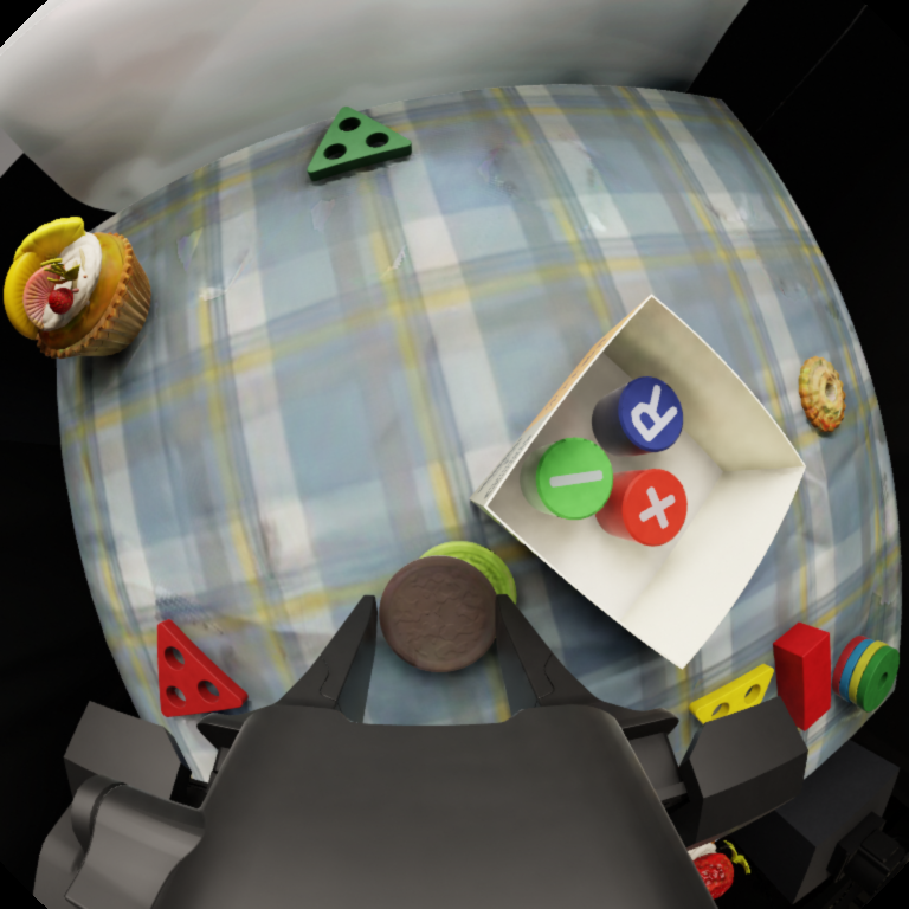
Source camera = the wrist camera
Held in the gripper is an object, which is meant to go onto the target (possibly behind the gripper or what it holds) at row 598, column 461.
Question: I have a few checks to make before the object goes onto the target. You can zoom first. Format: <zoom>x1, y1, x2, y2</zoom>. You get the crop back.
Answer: <zoom>320, 460, 570, 710</zoom>
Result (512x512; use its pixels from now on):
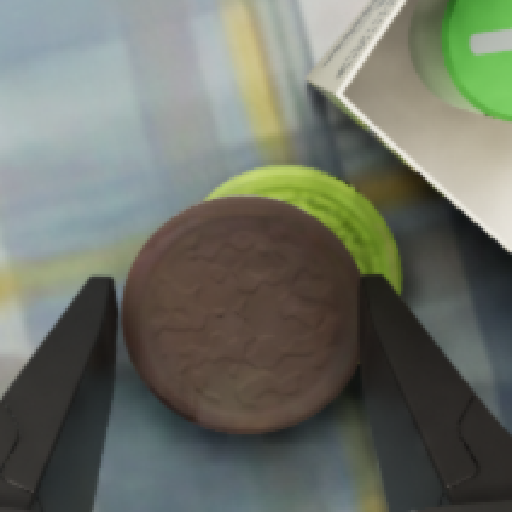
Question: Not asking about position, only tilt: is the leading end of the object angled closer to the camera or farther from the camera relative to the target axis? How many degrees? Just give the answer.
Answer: 8 degrees farther
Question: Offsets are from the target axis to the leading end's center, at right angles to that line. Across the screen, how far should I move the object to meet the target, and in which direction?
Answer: 9 mm to the right
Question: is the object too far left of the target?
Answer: yes
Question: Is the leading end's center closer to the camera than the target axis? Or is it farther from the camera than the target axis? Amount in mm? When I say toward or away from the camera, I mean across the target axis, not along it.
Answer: 3 mm farther
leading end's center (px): (245, 312)
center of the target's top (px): (289, 282)
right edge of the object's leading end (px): (364, 299)
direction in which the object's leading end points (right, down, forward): [-0.04, 0.20, 0.98]
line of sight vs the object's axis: 10 degrees
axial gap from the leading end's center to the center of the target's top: 5 mm
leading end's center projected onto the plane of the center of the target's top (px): (244, 303)
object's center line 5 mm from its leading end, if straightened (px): (245, 320)
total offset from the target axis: 10 mm
